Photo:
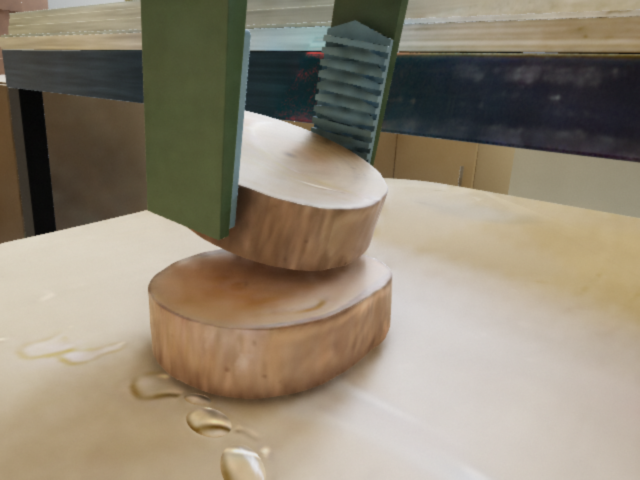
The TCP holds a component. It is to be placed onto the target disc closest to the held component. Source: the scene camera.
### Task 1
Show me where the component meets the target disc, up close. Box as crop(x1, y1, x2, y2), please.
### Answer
crop(110, 60, 500, 450)
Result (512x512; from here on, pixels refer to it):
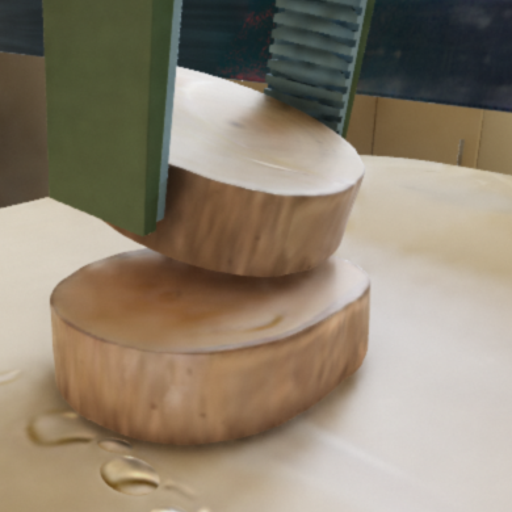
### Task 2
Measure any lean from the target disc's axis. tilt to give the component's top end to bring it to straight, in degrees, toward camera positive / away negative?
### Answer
-11°
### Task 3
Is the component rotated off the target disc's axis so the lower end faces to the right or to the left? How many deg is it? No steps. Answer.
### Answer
left, 15°
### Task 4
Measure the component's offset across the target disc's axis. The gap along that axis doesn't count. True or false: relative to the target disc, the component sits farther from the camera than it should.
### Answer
True
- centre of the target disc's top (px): (221, 283)
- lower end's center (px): (202, 190)
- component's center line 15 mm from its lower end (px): (220, 134)
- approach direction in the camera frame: [-0.05, 0.96, 0.29]
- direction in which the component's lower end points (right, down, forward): [-0.32, 0.85, 0.42]
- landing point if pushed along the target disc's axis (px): (201, 248)
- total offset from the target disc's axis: 24.8 mm
